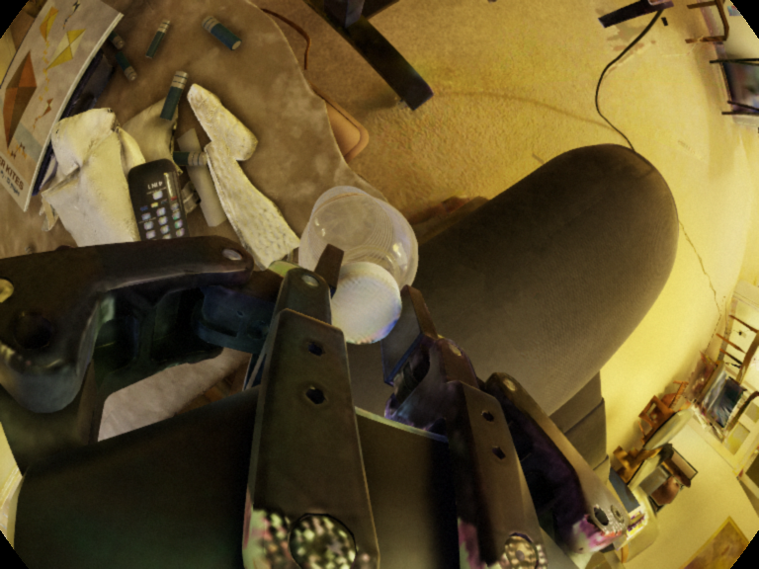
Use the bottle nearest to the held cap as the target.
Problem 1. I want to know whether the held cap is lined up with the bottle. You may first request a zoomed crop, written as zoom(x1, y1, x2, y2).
zoom(280, 250, 430, 400)
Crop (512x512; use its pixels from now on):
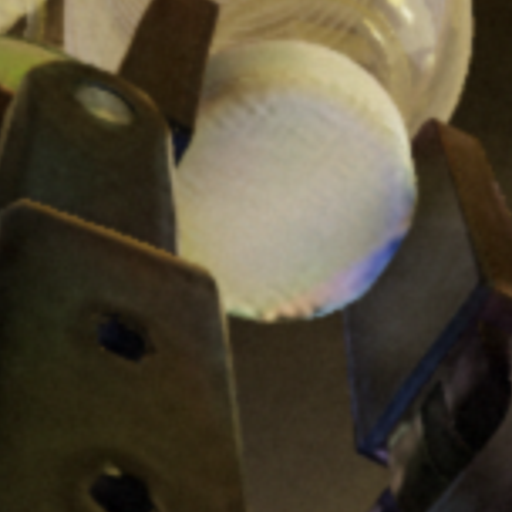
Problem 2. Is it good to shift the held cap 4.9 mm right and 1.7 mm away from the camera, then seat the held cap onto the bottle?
Not yet. Swing the held cap's back end 6 degrees right, pivoting on its leading end. Then make that move, and push it straight on.
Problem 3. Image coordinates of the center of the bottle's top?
(310, 131)
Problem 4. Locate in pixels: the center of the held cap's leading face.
(276, 164)
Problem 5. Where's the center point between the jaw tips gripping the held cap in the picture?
(284, 133)
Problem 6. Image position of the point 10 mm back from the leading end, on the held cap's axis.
(276, 206)
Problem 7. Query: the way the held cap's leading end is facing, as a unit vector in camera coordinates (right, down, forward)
[-0.05, -0.38, 0.92]
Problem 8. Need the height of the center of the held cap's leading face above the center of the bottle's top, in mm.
9.7 mm
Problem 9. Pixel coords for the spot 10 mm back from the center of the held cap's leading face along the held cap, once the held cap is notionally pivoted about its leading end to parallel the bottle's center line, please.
(287, 204)
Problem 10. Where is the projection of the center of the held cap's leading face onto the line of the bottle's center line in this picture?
(323, 164)
